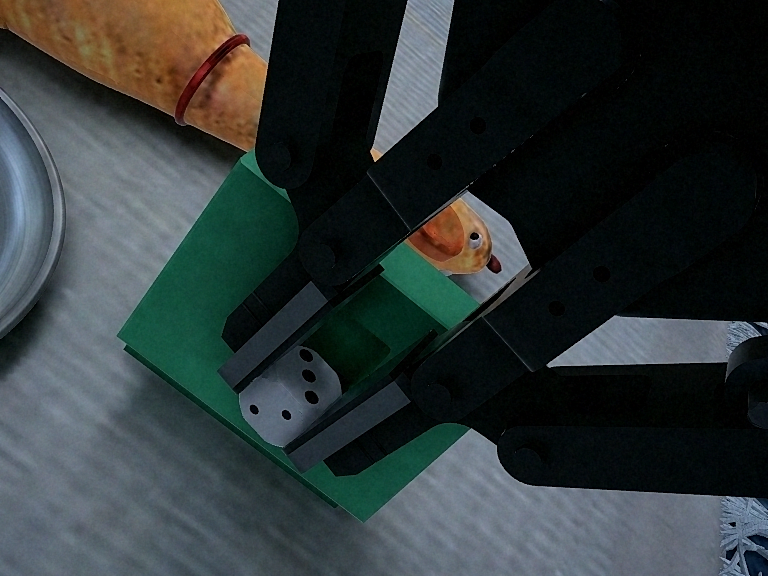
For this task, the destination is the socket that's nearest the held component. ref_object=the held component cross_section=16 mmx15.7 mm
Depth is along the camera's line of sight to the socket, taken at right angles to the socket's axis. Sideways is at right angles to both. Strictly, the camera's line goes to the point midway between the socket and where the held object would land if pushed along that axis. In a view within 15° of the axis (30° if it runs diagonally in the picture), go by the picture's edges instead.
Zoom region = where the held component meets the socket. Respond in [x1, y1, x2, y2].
[230, 240, 480, 490]
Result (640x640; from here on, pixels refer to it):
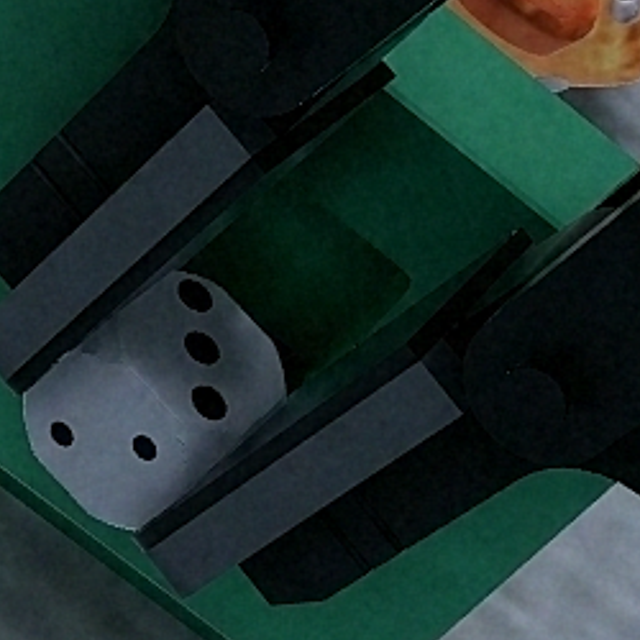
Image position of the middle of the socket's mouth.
[259, 280]
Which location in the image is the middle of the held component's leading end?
[205, 360]
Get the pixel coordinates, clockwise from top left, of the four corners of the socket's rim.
[233, 134], [417, 281], [285, 417], [108, 280]
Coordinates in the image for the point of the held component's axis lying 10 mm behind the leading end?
[143, 409]
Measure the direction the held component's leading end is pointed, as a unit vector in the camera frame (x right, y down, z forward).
[0.45, -0.32, 0.83]
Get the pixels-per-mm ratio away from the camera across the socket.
8.9
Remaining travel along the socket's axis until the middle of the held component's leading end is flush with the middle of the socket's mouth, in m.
0.0095 m
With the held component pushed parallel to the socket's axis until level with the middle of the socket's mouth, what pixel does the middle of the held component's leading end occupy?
[235, 306]
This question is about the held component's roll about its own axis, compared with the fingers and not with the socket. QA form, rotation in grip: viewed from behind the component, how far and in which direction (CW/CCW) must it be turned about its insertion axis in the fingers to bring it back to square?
7° CW
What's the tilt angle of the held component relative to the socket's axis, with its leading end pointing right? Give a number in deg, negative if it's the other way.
+15
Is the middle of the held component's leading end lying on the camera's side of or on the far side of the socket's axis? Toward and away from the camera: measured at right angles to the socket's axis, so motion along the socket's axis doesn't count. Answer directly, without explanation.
far side
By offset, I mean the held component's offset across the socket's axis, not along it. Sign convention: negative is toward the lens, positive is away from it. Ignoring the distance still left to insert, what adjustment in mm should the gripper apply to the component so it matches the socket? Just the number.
-3.9
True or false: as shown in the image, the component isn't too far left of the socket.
False
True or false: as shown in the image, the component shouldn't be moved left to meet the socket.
True
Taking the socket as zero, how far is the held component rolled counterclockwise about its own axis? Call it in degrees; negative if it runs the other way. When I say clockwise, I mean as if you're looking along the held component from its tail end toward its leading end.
0
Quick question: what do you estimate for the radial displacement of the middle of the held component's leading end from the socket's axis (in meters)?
0.0040
